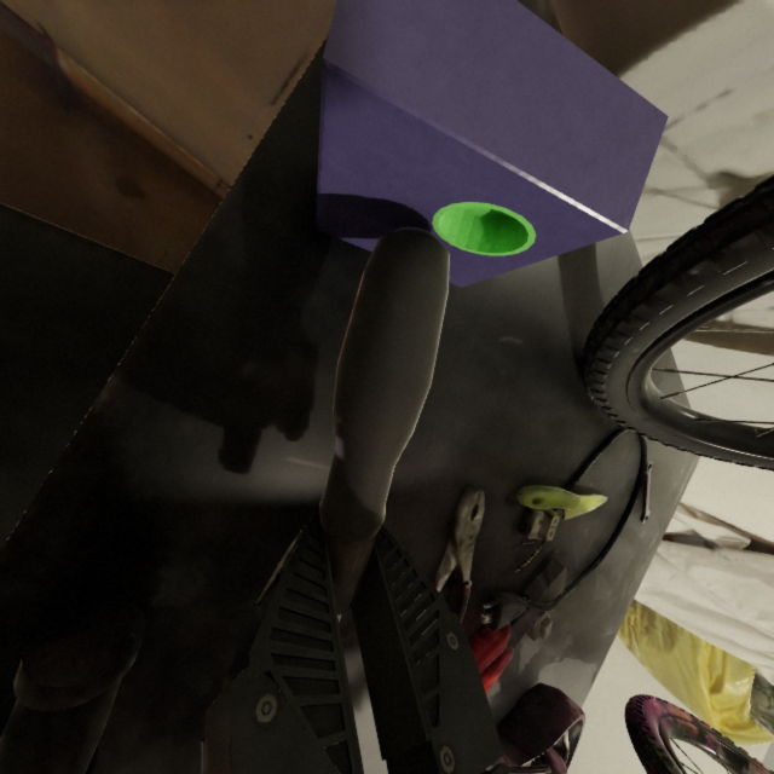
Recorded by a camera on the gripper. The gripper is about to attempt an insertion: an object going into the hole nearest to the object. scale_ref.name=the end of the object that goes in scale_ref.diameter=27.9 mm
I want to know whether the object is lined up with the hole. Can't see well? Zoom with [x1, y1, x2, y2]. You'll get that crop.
[250, 40, 660, 450]
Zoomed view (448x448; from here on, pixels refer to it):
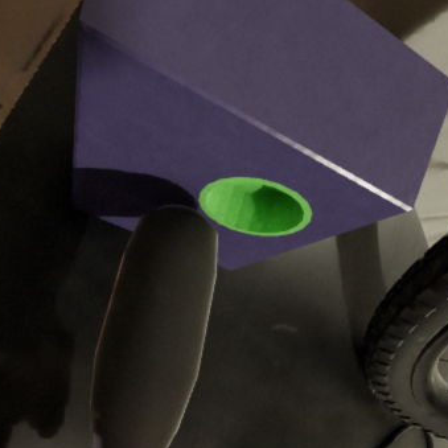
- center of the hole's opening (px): (252, 210)
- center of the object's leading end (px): (183, 214)
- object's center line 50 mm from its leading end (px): (142, 369)
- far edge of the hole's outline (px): (242, 229)
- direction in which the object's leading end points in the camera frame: [0.26, -0.96, -0.09]
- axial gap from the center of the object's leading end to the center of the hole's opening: 5.0 mm
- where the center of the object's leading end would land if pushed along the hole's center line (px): (187, 198)
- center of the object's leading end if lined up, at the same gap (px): (247, 227)
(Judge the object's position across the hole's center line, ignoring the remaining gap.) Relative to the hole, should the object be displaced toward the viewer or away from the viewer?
Toward the viewer
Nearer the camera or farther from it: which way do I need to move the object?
Nearer the camera.
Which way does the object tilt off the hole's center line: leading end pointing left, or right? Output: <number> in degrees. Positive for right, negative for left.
-1
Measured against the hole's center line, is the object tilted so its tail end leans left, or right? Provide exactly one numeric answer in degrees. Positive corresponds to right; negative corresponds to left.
1
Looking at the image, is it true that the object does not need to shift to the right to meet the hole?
No
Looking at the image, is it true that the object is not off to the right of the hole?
Yes
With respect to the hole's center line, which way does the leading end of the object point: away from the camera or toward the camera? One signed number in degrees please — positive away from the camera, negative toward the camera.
0
